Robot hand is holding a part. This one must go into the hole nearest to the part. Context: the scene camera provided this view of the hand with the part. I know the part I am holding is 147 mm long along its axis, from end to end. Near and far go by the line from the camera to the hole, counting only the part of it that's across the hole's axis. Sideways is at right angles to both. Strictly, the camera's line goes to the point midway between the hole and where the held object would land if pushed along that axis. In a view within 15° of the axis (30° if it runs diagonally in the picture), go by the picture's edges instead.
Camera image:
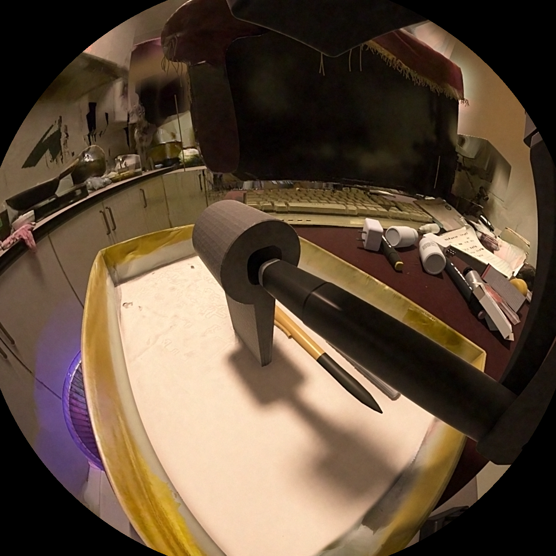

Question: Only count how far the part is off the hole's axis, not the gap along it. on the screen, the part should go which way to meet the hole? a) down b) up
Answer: b
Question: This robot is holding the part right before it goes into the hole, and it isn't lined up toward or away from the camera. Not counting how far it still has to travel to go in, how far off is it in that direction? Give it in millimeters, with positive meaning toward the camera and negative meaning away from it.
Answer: -1 mm
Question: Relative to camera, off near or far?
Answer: Far
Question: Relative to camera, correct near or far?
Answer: Near
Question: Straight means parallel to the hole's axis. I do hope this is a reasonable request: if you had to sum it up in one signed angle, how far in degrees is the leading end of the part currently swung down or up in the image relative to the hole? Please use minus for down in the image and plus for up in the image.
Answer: -5°
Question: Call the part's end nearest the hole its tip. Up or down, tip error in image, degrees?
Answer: Down 5°
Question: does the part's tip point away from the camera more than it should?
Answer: no
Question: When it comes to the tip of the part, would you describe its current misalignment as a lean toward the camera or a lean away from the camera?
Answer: Toward
